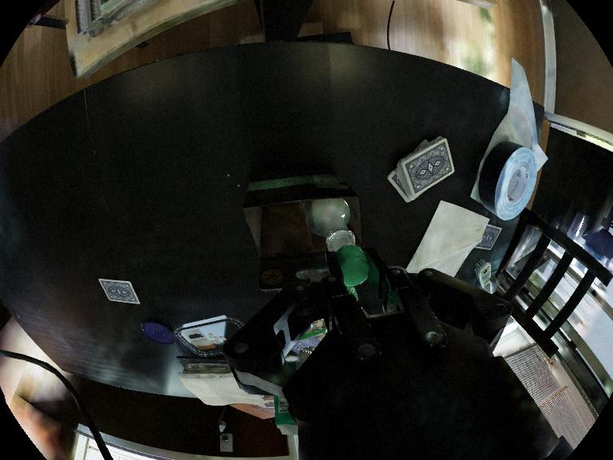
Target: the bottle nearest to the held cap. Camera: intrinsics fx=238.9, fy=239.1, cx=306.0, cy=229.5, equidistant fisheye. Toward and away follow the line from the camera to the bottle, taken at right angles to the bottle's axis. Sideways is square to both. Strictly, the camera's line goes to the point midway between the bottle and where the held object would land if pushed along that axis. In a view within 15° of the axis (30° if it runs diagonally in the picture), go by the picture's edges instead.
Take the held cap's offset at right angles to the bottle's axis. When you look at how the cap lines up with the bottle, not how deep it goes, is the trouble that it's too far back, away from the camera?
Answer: No
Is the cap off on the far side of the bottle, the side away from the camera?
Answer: No
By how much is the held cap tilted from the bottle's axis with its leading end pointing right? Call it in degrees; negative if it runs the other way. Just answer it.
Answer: 4
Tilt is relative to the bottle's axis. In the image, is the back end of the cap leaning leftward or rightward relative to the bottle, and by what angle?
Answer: Leftward, 4°
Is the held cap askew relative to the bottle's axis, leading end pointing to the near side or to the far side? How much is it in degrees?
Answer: Far side, 7°
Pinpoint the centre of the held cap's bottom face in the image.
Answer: [348, 259]
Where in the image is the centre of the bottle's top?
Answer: [345, 253]
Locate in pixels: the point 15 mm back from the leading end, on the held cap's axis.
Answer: [352, 270]
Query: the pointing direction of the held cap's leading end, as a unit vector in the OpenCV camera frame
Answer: [-0.03, -0.43, 0.90]
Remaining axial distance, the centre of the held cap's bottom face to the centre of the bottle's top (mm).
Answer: 12.6 mm
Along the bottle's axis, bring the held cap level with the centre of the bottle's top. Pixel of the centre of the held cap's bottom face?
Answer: [344, 249]
